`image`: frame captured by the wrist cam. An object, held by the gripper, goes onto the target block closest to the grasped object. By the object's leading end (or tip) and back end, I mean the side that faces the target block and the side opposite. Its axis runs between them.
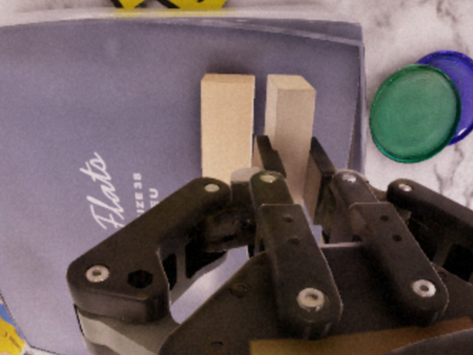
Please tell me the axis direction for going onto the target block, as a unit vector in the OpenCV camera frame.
[0.11, -0.44, 0.89]

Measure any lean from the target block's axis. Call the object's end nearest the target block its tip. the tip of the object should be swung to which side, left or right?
right

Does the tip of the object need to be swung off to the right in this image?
Yes.

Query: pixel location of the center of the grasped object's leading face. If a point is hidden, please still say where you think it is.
(278,156)

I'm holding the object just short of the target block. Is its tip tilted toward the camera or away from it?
Away from the camera.

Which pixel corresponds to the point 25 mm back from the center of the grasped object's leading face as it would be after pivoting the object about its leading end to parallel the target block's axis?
(280,184)

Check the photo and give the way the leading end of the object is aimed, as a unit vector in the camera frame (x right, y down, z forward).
[-0.03, -0.39, 0.92]

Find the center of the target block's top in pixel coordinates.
(226,153)

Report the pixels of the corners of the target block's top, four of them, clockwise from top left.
(199,80), (254,82), (248,216), (202,213)

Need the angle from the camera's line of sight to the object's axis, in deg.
26 deg

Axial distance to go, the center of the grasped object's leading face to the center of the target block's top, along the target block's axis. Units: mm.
17.8 mm

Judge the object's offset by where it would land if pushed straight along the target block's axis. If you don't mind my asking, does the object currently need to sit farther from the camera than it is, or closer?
farther

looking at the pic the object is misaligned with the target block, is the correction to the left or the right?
to the left

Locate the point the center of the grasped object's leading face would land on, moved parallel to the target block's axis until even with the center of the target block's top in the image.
(277,140)

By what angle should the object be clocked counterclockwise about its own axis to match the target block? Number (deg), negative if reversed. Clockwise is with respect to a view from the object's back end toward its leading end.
1

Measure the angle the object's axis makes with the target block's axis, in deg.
9 deg
